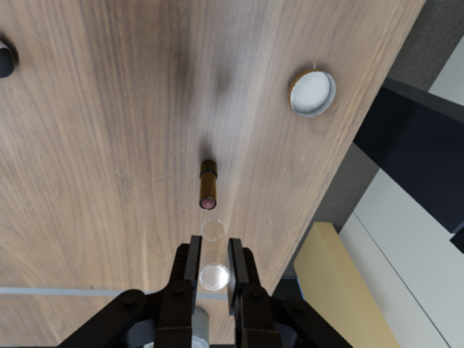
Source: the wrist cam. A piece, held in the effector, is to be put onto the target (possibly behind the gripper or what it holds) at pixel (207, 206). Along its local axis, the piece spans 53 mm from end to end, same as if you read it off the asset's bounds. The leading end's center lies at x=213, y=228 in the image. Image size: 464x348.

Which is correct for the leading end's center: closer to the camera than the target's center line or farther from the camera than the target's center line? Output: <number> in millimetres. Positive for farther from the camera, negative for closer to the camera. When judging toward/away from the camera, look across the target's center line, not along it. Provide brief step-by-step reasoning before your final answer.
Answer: Leading end at x=213, y=228, target at x=207, y=206
Gap along the axis ≈ 26.8 mm
Pushed straight on, it lands at x=213, y=203
Its miss has a component of 2.4 px closer to the camera
Scale that way ≈ 0.87 px/mm
Offset = 2.4 / 0.87 = 2.8 mm
Answer: -2.8
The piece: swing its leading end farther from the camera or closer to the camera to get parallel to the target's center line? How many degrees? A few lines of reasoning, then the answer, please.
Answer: If it were straight, the piece would be seen about 49° from end-on
It's seen about 29° from end-on
Its rear end leans 49 - 29 = 20° closer to the camera, so its leading end points farther from the camera
Answer: Closer, 20°
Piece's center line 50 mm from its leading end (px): x=214, y=274
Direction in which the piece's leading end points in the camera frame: [-0.09, -0.28, 0.96]
